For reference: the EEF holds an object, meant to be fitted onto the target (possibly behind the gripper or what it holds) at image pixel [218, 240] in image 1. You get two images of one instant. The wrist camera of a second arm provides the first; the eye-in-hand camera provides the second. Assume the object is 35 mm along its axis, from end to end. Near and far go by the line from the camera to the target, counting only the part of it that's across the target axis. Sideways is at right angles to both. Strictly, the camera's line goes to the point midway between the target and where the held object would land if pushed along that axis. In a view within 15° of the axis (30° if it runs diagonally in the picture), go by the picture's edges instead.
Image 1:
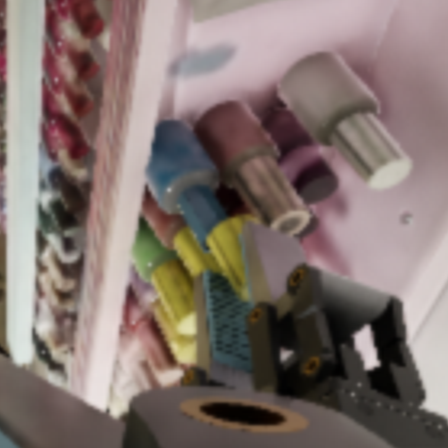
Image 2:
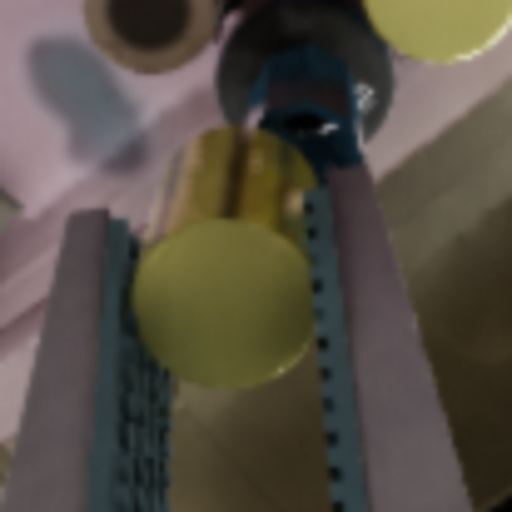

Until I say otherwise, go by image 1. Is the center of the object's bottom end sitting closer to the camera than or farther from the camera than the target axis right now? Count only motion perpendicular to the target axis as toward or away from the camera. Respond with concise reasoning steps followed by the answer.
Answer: Image 1: leading end at (231, 232), target at (218, 240)
Image 2: leading end at (238, 201), target at (303, 159)
Let g be the gap along the axis, d the offset away from image 1's camera, and s the offset to the right in image 1
s ≈ 6.0 mm
In image 1 it looks -0.5 mm out along the axis: 0.78 g + 0.62 d = -0.5
In image 2 it looks 5.7 mm out along the axis: 0.31 g - 0.88 d - 0.36 s = 5.7
Solving: g = 5.0 mm, d = -7.2 mm
=> closer
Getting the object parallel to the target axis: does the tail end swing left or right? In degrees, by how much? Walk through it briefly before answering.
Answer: Leading end at (231, 232)
10 mm back along its center line: (240, 247)
If it were straight, that would be at (240, 246)
The difference has a component of 0.2 px left
At about 2.65 px/mm, that's 0.2 / 2.65 = 0.1 mm
Its tail end leans asin(0.1 / 10) = 1° that way, so its leading end points right
=> right, 1 degree
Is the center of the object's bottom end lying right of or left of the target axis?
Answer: right
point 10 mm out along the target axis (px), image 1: (227, 254)
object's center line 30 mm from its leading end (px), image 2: (228, 289)
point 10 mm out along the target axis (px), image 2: (302, 184)
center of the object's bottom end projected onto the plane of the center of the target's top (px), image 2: (240, 189)
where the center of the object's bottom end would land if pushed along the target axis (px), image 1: (227, 225)
